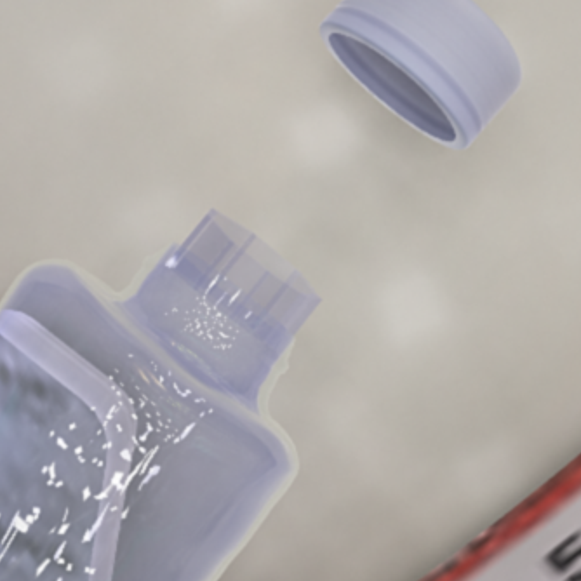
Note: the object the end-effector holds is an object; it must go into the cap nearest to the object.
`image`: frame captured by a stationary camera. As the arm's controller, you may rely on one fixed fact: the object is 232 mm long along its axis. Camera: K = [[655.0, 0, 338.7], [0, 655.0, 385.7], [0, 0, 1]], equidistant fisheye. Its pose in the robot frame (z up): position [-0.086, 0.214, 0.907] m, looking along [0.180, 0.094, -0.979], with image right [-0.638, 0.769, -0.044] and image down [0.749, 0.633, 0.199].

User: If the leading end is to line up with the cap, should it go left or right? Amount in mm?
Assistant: 1 mm left
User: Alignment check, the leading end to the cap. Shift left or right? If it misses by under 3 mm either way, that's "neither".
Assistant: neither
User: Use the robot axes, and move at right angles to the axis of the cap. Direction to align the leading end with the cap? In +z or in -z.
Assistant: +z
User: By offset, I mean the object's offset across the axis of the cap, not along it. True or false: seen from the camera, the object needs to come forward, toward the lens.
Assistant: True
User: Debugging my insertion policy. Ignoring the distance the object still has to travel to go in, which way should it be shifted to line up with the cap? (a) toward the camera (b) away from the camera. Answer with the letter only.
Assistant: a
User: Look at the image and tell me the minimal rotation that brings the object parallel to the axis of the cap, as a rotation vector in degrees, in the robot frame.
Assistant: [0, 14, -1]
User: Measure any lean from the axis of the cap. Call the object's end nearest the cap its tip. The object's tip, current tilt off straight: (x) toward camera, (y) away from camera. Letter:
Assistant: y
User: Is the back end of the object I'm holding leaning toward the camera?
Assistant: Yes.
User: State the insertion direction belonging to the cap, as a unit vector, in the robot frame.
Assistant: [-1.00, 0.00, 0.00]
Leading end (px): [262, 254]
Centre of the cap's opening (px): [392, 87]
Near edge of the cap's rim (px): [404, 72]
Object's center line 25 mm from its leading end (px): [170, 370]
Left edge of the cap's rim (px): [328, 36]
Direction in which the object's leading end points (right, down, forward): [0.62, -0.79, 0.06]
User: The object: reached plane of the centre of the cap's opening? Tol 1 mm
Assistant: No
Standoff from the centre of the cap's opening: 35 mm
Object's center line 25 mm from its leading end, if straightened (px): [175, 366]
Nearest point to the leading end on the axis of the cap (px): [253, 252]
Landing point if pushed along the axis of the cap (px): [394, 98]
